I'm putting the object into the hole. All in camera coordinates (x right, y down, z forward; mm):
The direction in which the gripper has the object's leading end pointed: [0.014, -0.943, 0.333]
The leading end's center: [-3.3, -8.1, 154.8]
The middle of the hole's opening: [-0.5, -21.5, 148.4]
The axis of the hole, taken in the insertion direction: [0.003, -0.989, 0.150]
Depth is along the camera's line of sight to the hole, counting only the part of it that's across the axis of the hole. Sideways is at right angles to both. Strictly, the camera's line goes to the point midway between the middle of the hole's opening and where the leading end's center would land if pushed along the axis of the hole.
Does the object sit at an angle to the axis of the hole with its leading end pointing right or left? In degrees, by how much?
right, 0.8°
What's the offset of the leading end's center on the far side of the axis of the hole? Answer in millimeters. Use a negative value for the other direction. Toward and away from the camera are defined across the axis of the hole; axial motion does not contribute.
8.3
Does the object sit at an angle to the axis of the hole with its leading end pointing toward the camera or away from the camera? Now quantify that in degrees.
away, 10.8°
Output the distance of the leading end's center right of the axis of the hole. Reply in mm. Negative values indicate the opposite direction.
-2.6
